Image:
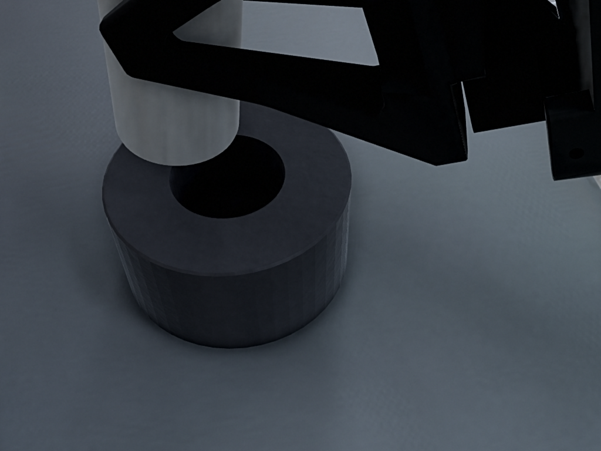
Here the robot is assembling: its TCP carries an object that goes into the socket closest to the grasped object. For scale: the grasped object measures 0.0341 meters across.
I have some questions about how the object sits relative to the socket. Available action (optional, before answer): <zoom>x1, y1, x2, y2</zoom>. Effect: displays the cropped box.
<zoom>20, 0, 330, 310</zoom>
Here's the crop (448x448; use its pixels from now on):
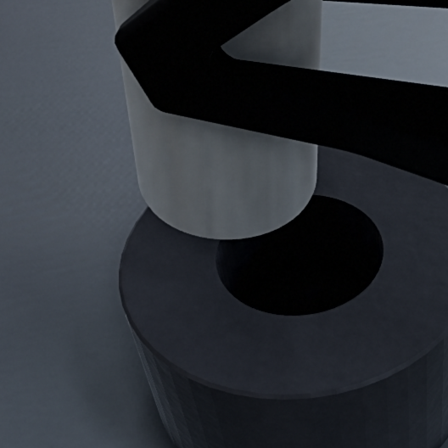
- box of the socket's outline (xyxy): [215, 195, 383, 315]

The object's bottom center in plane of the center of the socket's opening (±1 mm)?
no
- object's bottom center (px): [228, 180]
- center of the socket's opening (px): [299, 251]

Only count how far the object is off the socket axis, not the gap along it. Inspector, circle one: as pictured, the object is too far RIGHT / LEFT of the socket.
Left

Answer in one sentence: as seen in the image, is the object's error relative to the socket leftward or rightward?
Its error is leftward.

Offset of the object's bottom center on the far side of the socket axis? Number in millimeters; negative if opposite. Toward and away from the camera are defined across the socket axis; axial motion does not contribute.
+3.4

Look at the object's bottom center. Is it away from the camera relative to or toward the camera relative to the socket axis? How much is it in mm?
away, 3.4 mm
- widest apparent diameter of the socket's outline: 168 px
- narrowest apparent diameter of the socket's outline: 120 px
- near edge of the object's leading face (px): [237, 242]
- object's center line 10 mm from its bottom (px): [226, 140]

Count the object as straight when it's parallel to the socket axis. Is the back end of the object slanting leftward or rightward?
It slants rightward.

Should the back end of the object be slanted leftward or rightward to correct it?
It should be slanted leftward.

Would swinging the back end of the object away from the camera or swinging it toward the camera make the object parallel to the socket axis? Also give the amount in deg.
away, 1°
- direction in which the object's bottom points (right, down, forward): [-0.09, 0.64, 0.76]
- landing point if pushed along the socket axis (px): [242, 249]
